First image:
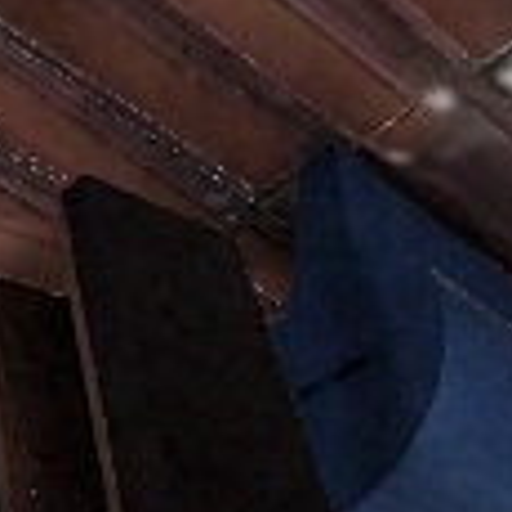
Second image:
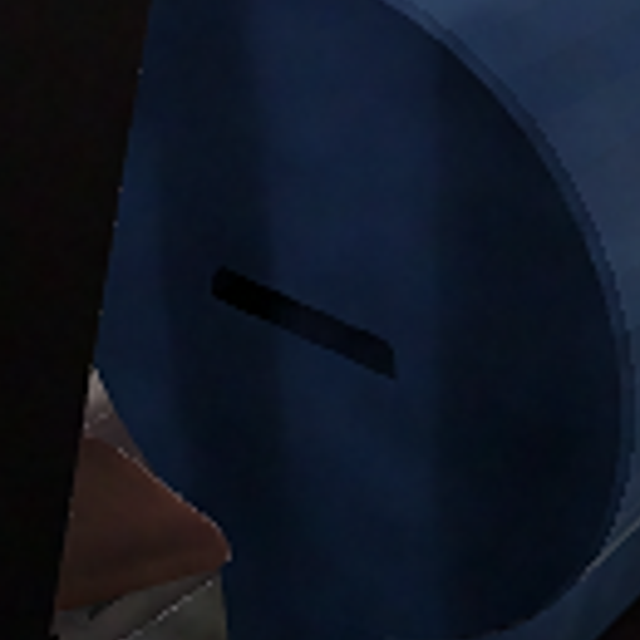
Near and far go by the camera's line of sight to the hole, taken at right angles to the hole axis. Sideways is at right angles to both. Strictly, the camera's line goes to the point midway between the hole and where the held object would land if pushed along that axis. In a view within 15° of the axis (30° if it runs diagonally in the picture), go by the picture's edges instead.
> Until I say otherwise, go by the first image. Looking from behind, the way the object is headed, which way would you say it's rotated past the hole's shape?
Clockwise.
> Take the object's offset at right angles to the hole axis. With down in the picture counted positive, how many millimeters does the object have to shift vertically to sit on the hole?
1.5 mm
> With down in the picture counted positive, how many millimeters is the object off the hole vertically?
-1.5 mm
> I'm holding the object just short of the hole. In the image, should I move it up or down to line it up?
down
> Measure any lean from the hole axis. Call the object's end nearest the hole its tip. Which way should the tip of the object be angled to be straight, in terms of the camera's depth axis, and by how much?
Toward the camera, 15°
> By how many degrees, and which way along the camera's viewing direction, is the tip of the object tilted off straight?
15° away from the camera
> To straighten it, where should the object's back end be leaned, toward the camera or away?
It should be leaned away from the camera.
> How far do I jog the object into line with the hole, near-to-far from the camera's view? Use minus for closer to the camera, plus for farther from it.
-4.2 mm
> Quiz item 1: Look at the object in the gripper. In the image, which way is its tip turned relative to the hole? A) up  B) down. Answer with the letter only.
A
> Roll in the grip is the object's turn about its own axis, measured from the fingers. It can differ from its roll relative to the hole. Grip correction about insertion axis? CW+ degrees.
-9°
